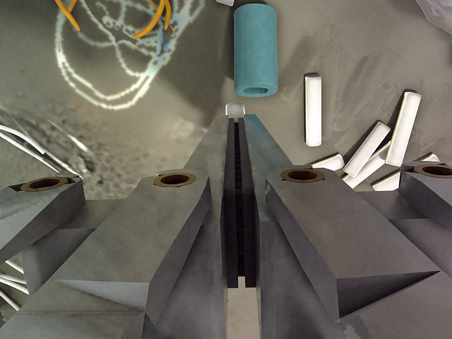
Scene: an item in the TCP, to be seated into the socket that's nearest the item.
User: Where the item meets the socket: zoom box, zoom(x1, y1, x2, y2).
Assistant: zoom(170, 50, 280, 160)
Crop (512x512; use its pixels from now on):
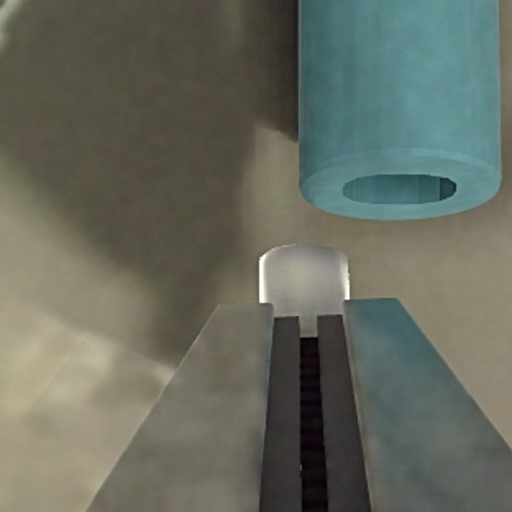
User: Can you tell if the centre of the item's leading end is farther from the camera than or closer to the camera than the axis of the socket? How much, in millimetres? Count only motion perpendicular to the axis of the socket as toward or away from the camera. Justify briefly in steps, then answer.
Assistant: Leading end at [303, 259], socket at [399, 189]
Gap along the axis ≈ 7.6 mm
Pushed straight in, it lands at [302, 175]
Its miss has a component of 16.4 px closer to the camera
Scale that way ≈ 3.63 px/mm
Offset = 16.4 / 3.63 = 4.5 mm
Final answer: closer, 4.5 mm
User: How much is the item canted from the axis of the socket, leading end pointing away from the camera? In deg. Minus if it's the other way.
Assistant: +14
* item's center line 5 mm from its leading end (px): [305, 309]
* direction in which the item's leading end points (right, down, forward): [-0.03, -0.94, 0.35]
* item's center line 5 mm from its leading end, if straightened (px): [303, 314]
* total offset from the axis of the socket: 9.8 mm
